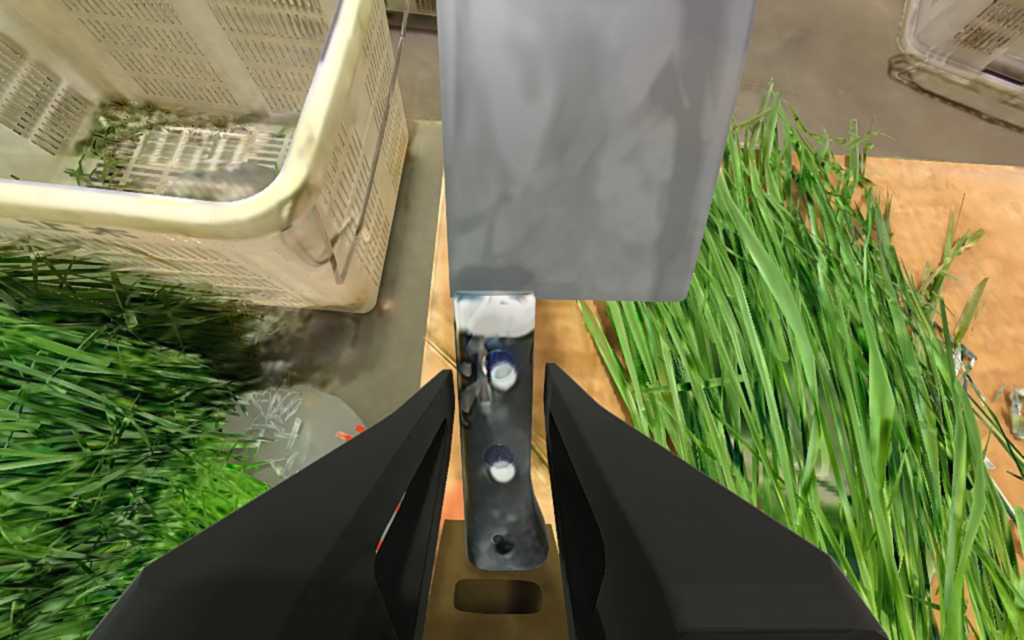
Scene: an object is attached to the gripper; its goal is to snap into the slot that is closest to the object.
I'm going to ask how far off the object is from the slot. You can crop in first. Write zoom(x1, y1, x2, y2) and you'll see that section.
zoom(270, 160, 750, 640)
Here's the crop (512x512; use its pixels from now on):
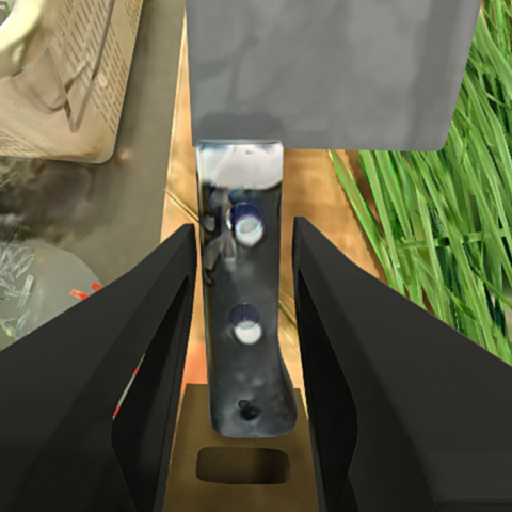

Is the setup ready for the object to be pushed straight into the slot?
No. Swing the object's back end 14° to the far side, pivoting on its leading end. Shift the object 2 mm to the near side. Then slide it straight in.
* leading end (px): (247, 427)
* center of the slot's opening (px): (243, 465)
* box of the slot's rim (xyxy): [195, 446, 291, 484]
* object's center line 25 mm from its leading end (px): (253, 372)
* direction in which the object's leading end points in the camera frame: [-0.10, 0.94, 0.33]
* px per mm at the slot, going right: 2.9
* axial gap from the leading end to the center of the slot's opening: 12 mm
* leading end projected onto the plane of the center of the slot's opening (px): (244, 460)
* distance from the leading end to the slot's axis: 2 mm
